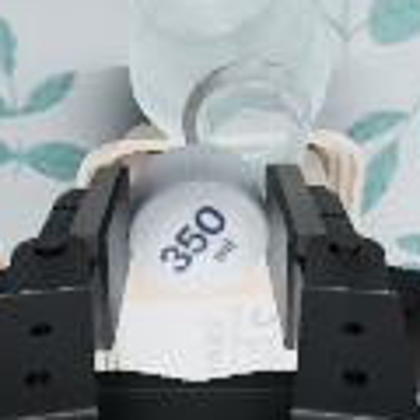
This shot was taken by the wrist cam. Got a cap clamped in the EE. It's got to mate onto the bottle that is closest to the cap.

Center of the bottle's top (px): [256, 153]
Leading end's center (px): [195, 199]
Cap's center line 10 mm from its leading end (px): [198, 227]
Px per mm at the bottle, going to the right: 4.4
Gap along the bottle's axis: 8.2 mm
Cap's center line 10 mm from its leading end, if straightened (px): [199, 228]
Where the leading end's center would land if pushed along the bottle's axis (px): [192, 177]
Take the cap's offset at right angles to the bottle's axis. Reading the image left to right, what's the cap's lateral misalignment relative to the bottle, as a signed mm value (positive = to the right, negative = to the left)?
-15.5 mm
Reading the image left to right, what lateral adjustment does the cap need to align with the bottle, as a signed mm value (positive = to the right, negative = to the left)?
+15.5 mm
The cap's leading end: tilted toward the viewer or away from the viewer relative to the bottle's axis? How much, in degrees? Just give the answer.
1.6° away
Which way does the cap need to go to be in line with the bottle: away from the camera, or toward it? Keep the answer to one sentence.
It needs to go toward the camera.
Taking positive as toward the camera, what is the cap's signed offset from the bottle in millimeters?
-3.2 mm
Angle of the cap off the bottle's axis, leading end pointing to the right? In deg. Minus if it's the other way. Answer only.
1.6
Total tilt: 2.3°
